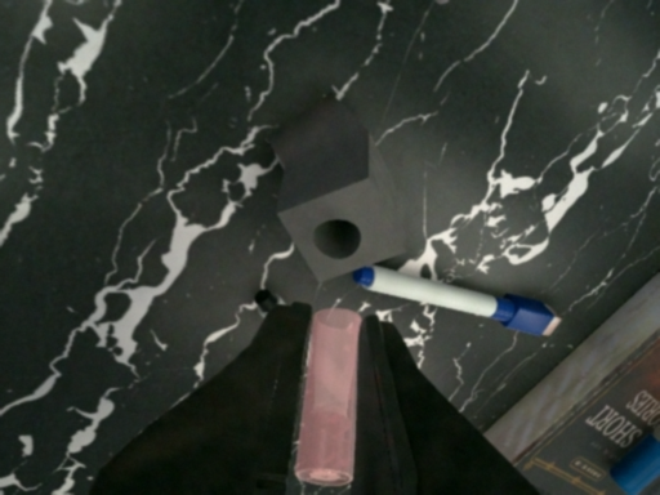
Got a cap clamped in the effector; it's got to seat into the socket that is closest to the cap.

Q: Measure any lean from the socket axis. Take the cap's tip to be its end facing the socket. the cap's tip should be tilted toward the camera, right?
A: no
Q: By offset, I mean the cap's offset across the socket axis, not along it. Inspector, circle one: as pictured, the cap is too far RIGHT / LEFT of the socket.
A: Right
